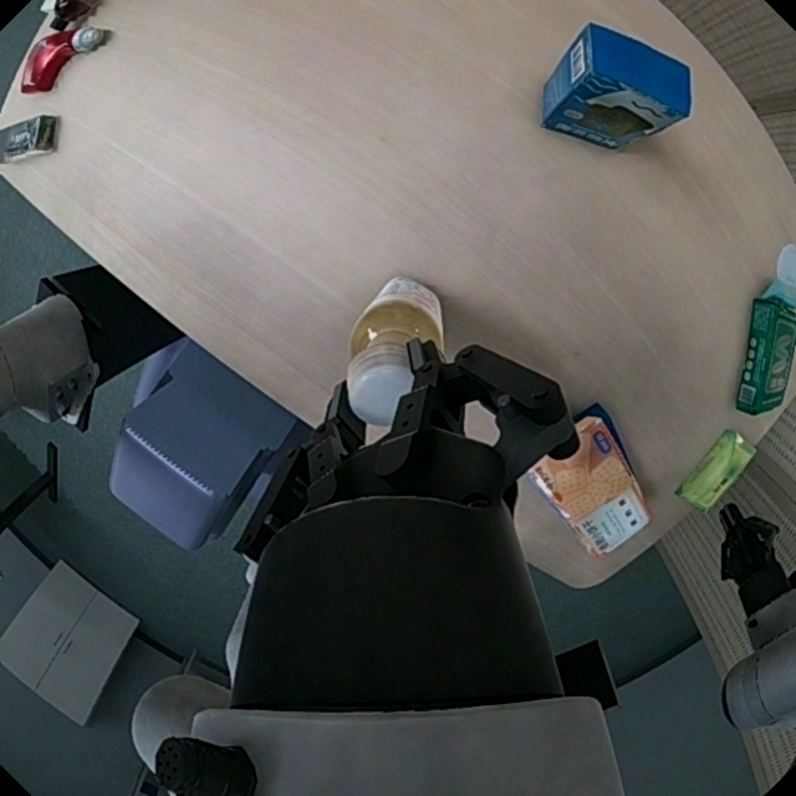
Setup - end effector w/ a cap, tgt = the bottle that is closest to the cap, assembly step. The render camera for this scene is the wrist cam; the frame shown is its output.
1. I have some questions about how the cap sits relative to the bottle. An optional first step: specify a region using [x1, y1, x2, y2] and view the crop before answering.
[320, 300, 450, 430]
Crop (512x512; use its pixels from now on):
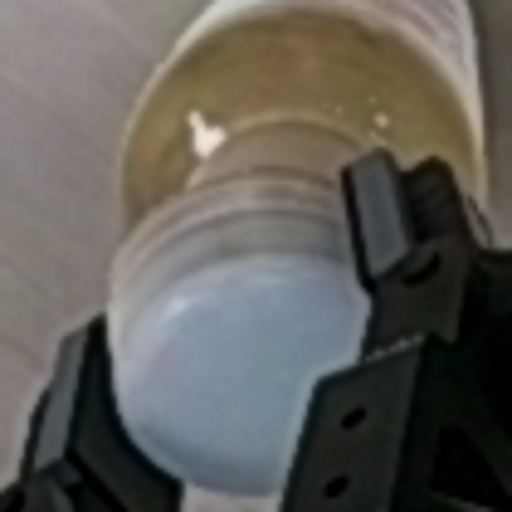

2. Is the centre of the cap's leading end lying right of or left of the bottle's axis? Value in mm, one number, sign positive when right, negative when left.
-2.6

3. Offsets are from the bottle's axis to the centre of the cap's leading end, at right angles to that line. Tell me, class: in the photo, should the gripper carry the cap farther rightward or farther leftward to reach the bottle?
It should carry it farther rightward.

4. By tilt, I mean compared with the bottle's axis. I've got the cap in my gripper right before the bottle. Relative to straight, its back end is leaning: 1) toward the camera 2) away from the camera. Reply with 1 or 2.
2

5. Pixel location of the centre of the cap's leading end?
(254, 297)

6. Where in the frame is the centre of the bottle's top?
(277, 284)

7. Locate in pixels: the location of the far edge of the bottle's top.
(248, 392)

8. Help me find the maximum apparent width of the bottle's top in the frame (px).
246

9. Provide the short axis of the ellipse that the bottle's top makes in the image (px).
228

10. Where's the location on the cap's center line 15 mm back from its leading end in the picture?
(265, 365)

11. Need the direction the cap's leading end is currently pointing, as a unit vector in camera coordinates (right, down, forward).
[-0.13, -0.64, 0.76]

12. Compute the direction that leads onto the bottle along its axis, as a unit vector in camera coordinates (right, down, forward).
[0.07, -0.42, 0.90]

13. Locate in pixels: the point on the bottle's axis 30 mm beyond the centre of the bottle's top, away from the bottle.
(255, 371)

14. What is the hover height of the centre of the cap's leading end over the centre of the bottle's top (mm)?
7.0

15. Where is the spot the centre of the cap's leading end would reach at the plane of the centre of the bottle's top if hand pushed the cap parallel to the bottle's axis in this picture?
(259, 279)

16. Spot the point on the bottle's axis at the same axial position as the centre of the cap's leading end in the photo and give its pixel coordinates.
(272, 302)
